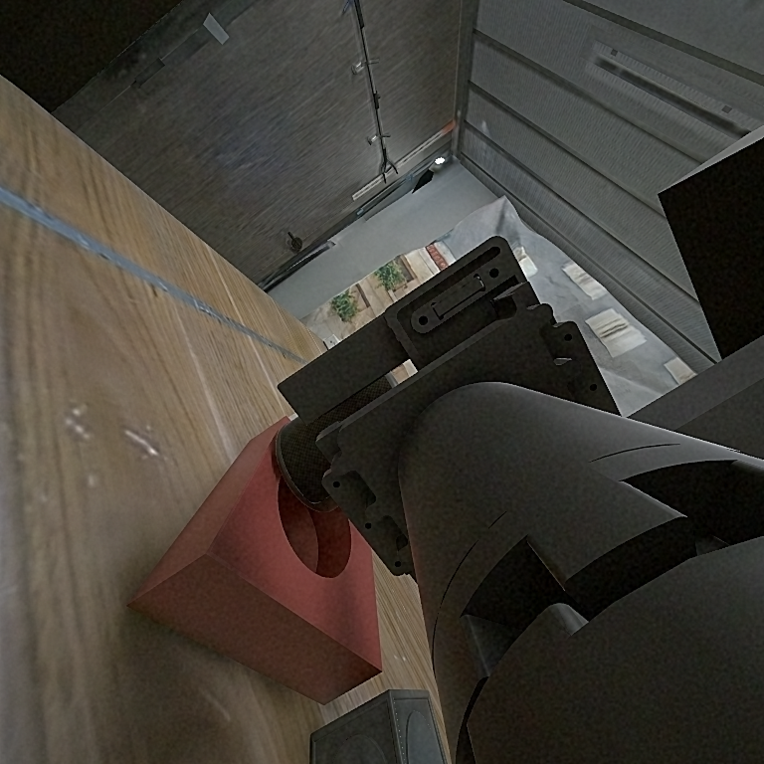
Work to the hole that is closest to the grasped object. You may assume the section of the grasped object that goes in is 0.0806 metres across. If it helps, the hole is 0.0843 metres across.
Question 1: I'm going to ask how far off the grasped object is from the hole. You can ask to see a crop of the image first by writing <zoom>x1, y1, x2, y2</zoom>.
<zoom>140, 380, 430, 670</zoom>
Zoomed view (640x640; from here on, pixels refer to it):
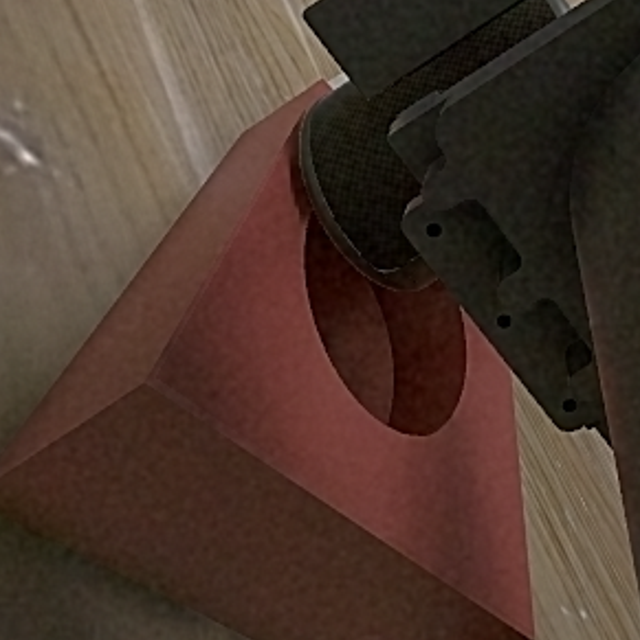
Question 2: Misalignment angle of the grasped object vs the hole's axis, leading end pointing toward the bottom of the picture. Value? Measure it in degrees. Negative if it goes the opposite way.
-0.6
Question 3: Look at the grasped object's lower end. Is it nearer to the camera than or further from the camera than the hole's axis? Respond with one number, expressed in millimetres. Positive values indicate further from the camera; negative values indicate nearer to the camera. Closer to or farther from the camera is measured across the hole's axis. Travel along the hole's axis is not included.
11.5
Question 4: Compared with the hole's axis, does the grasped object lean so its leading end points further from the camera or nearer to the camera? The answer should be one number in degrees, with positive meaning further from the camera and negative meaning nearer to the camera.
-0.7
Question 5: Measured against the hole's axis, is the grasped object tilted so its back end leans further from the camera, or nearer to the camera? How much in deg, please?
Further, 0.7°
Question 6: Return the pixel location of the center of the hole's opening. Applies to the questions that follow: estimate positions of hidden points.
(395, 290)
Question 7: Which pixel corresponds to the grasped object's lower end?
(371, 189)
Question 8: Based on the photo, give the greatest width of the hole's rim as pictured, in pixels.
269 px
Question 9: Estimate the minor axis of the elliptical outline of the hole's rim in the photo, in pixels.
143 px
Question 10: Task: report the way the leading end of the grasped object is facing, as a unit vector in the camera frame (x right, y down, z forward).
[-0.83, 0.55, 0.06]
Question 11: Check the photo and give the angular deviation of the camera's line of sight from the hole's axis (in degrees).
59.2°
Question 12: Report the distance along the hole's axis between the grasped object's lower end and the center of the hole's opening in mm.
3.0 mm
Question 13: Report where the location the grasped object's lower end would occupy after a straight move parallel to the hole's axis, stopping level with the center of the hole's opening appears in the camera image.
(365, 193)
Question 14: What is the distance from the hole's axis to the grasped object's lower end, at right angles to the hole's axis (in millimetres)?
36.5 mm
